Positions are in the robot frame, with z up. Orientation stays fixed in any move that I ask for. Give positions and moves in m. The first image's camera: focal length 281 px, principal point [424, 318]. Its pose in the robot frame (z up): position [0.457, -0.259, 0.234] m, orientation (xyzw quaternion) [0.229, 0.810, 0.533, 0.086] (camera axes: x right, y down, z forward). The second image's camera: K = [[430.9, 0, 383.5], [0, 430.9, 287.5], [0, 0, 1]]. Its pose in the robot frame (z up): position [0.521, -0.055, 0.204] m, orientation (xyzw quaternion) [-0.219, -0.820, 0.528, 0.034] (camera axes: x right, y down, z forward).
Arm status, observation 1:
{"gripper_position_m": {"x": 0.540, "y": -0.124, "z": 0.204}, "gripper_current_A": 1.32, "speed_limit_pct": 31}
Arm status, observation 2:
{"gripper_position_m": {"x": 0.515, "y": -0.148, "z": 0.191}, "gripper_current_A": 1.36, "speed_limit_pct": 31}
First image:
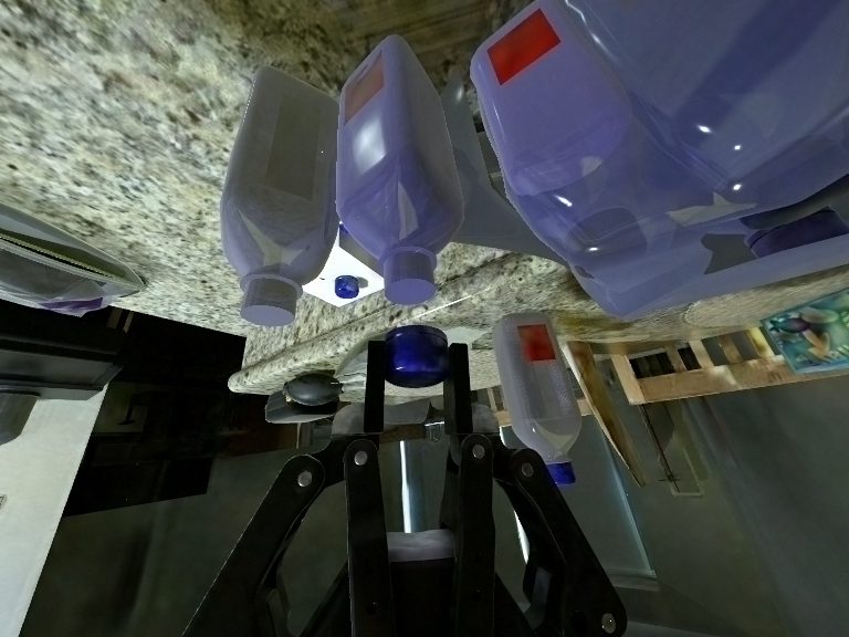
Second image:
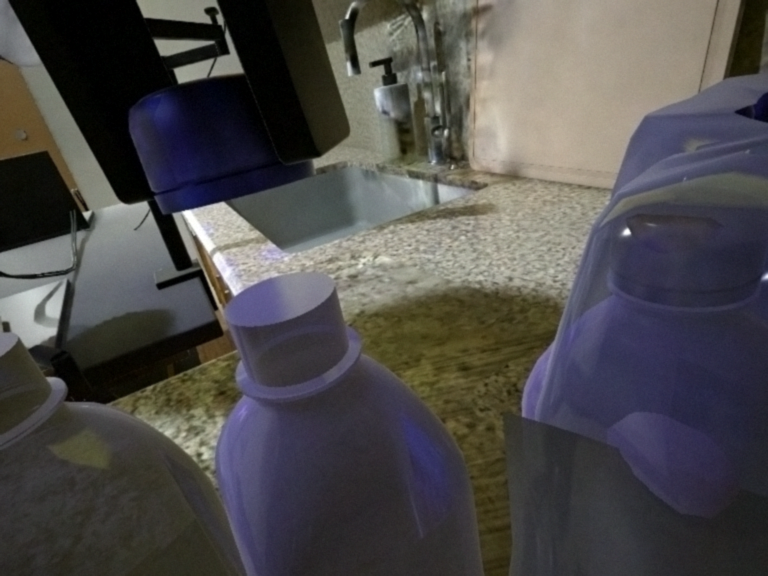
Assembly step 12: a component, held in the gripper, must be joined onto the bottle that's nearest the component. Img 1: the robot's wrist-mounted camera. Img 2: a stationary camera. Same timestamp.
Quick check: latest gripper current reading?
1.36 A
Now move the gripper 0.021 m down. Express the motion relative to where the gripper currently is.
{"x": 0.000, "y": 0.000, "z": -0.021}
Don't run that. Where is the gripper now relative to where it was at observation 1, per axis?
{"x": -0.025, "y": -0.024, "z": -0.013}
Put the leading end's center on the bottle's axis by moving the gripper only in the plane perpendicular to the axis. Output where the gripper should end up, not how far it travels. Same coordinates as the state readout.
{"x": 0.514, "y": -0.150, "z": 0.191}
